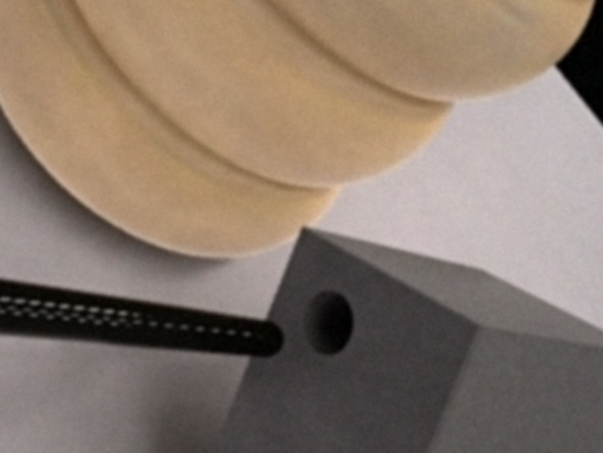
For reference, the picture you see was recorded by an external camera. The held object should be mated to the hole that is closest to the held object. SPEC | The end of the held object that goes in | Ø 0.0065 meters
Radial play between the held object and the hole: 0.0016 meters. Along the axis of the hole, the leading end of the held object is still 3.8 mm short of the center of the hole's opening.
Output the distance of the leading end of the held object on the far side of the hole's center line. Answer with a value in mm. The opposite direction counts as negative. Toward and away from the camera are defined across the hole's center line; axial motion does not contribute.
+6.3
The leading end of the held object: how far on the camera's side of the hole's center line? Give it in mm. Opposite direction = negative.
-6.3
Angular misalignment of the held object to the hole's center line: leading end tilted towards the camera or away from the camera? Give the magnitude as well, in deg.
away, 0.7°
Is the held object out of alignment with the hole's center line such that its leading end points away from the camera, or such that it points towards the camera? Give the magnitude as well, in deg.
away, 0.7°
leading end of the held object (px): [278, 340]
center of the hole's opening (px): [327, 322]
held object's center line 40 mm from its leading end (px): [65, 315]
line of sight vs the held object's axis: 42.0°
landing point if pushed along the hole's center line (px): [294, 342]
